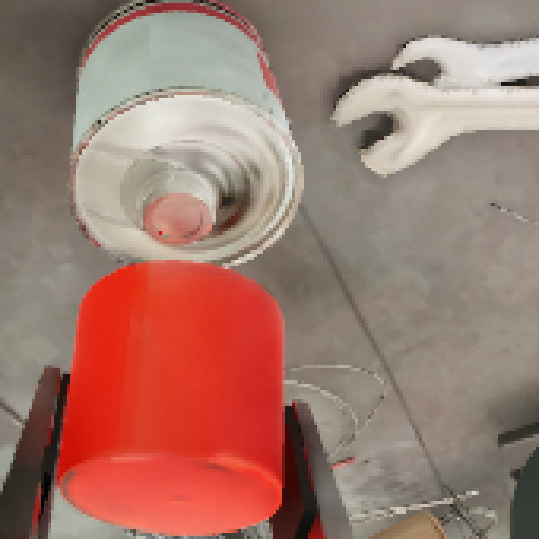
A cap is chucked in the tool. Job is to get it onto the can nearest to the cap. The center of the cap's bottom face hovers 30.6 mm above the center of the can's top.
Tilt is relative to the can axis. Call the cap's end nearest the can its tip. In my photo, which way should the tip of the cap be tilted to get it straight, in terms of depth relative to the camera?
Away from the camera
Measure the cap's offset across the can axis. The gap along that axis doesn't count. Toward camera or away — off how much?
12.2 mm away from the camera.
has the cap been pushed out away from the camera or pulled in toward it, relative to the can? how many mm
pushed out away from the camera, 12.2 mm
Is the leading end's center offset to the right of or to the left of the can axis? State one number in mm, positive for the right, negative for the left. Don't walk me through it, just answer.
-1.0
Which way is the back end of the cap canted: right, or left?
It's canted left.
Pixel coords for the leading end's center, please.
[181, 325]
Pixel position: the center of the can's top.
[177, 220]
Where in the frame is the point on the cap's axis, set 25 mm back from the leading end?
[175, 405]
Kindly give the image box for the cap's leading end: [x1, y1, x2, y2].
[79, 260, 283, 377]
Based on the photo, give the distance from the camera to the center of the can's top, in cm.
22.3 cm
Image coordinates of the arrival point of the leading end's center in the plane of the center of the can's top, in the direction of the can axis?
[176, 251]
